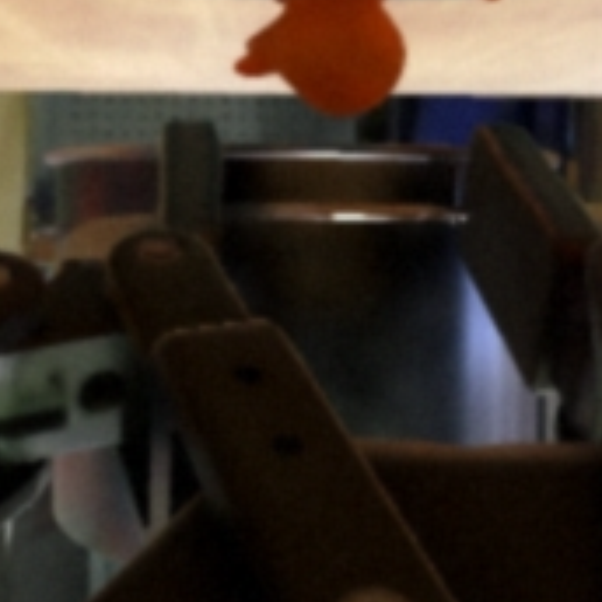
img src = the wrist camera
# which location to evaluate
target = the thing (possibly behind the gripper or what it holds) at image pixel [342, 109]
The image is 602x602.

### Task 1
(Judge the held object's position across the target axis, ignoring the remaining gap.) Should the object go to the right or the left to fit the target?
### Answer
It should go to the right.
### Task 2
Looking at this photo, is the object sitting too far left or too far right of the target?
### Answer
It's sitting too far left.
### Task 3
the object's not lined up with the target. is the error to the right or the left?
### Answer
to the left
